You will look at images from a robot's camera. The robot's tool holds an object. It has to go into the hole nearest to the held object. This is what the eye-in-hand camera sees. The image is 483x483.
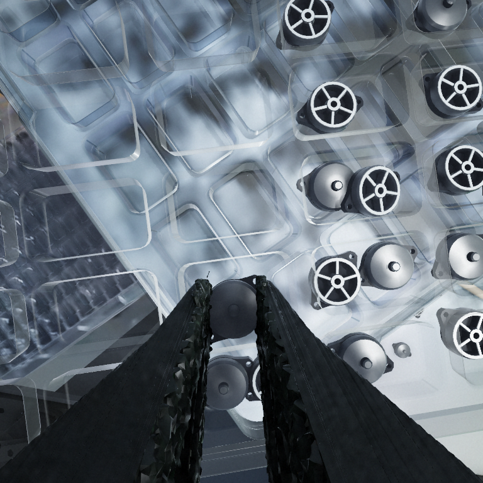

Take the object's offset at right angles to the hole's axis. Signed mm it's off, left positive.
1.9 mm
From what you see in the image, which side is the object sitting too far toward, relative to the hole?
The left
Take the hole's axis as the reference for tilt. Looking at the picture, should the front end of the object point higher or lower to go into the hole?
higher
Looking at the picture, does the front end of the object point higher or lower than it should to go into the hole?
lower
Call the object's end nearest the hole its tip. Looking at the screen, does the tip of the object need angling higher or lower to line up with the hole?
Higher
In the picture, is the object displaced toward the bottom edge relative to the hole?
Yes
